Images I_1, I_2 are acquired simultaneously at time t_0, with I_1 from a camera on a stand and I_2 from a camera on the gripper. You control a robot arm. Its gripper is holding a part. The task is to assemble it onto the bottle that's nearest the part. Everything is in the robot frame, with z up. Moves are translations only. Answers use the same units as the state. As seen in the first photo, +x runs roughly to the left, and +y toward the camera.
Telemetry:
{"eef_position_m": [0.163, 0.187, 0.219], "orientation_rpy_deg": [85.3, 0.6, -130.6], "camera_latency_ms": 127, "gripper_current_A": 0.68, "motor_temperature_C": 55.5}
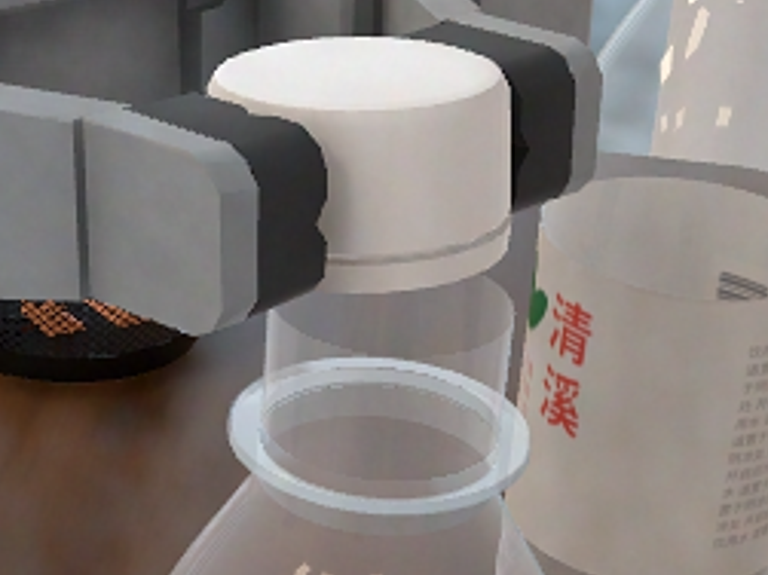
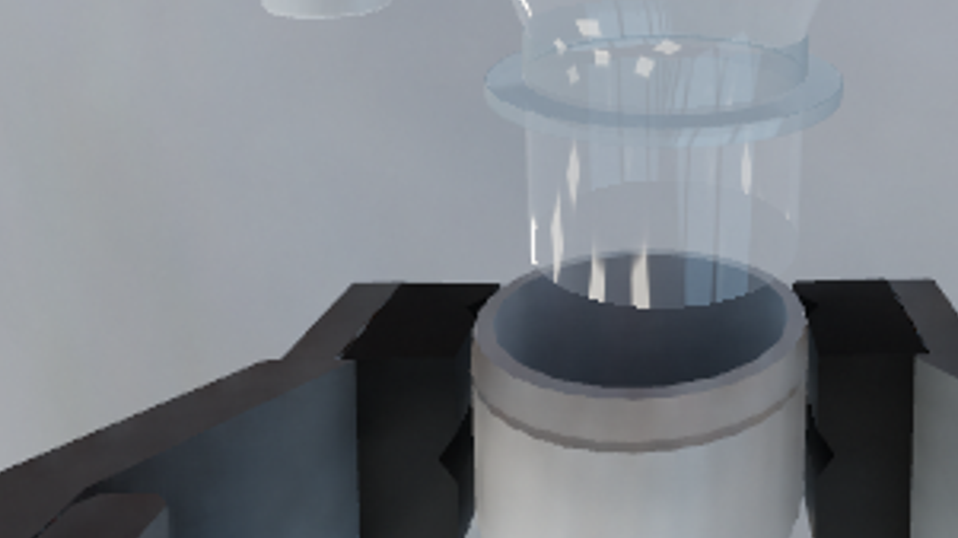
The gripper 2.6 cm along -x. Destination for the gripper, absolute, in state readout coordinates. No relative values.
[0.137, 0.187, 0.219]
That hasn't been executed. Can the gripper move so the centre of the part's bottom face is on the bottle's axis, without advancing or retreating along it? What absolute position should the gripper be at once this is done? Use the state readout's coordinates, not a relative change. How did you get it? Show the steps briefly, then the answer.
Now at [0.163, 0.187, 0.219]
Move by [-0.004, 0.001, 0.000]
x: 0.163 - 0.004 = 0.159
y: 0.187 + 0.001 = 0.188
z: 0.219 + 0.000 = 0.219
=> [0.159, 0.188, 0.219]
